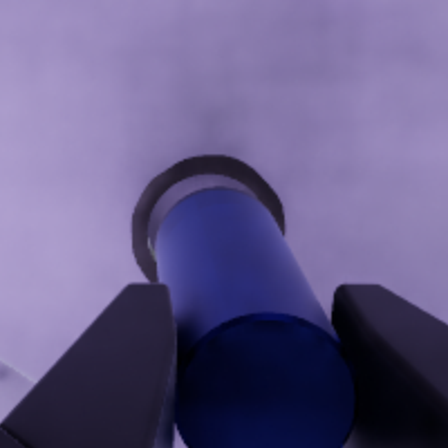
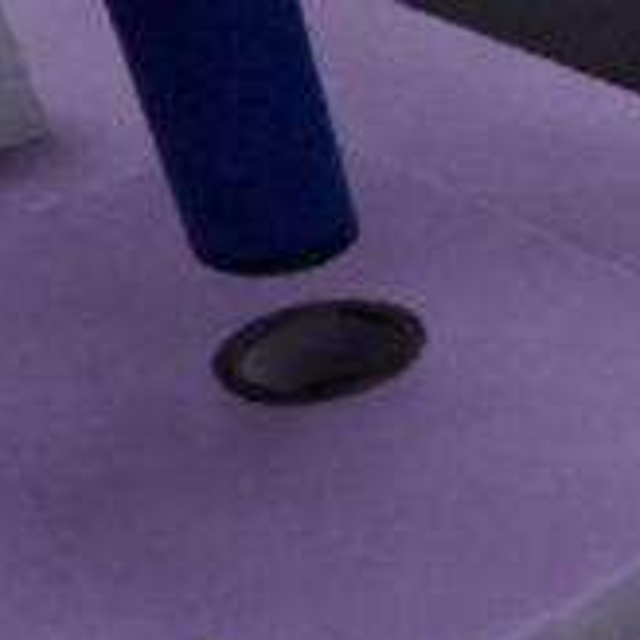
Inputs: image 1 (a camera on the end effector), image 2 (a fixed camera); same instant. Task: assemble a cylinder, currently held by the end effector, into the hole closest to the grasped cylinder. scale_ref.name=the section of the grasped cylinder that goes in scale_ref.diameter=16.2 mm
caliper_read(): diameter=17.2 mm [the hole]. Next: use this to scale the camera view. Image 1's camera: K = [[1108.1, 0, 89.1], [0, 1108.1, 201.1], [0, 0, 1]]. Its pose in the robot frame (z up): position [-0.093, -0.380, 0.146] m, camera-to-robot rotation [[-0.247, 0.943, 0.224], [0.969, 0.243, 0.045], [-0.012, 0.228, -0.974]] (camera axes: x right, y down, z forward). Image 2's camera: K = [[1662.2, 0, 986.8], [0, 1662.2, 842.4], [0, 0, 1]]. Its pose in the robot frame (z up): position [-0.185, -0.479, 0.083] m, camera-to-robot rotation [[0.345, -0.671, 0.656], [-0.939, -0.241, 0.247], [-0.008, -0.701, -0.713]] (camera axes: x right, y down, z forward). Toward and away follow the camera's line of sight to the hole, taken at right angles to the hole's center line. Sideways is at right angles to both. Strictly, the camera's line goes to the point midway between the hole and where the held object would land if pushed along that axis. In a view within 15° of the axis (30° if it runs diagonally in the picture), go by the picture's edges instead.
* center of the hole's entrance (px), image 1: (207, 233)
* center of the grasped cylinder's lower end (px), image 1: (217, 246)
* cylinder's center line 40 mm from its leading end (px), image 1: (251, 359)
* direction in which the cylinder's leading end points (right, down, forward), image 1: [0.03, -0.23, 0.97]
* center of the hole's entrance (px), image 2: (321, 348)
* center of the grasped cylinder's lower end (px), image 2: (277, 241)
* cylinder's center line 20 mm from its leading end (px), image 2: (213, 32)
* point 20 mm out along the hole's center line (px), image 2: (261, 161)
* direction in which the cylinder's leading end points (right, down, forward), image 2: [-0.01, 0.70, 0.71]
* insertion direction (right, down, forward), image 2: [0.01, 0.70, 0.71]
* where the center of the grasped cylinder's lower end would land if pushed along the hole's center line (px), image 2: (314, 356)
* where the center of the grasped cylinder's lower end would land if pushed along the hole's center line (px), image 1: (208, 222)
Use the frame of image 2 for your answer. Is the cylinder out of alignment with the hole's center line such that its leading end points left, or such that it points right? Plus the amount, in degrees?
left, 1°
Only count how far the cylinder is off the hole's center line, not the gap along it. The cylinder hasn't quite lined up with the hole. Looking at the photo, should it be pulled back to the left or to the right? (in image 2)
It should be pulled back to the right.
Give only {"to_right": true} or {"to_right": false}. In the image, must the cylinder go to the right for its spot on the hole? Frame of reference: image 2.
{"to_right": true}
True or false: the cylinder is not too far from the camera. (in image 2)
True
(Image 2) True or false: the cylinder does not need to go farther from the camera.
False
